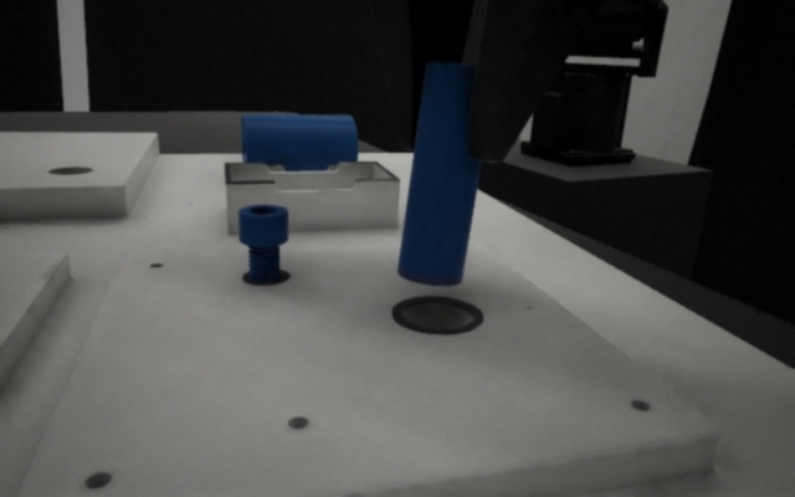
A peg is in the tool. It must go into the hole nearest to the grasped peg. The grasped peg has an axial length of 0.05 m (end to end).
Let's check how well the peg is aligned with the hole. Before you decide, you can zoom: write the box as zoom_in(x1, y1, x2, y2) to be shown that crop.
zoom_in(210, 50, 570, 410)
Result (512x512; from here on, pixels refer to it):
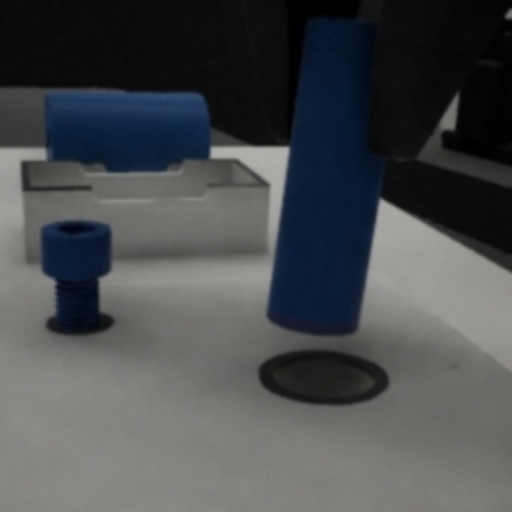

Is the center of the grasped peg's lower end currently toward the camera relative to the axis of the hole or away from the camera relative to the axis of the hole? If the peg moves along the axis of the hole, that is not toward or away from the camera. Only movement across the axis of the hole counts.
away

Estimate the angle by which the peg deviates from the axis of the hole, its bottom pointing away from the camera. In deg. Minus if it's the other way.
-8

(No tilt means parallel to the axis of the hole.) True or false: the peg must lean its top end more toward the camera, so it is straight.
True

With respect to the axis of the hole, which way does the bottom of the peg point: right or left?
left

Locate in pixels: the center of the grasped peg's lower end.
(311, 324)

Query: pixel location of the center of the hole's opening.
(323, 375)

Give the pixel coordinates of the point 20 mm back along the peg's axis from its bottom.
(328, 208)

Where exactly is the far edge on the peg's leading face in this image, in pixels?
(312, 314)

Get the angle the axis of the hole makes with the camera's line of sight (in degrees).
66

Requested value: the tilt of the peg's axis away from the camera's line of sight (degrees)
77

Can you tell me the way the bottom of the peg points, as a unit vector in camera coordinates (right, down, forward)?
[-0.13, 0.97, 0.19]

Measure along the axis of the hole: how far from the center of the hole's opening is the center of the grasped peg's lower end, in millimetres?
7.1 mm

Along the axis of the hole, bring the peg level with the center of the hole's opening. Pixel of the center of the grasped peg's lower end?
(309, 362)

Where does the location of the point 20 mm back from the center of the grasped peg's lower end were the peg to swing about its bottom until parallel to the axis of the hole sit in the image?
(318, 210)
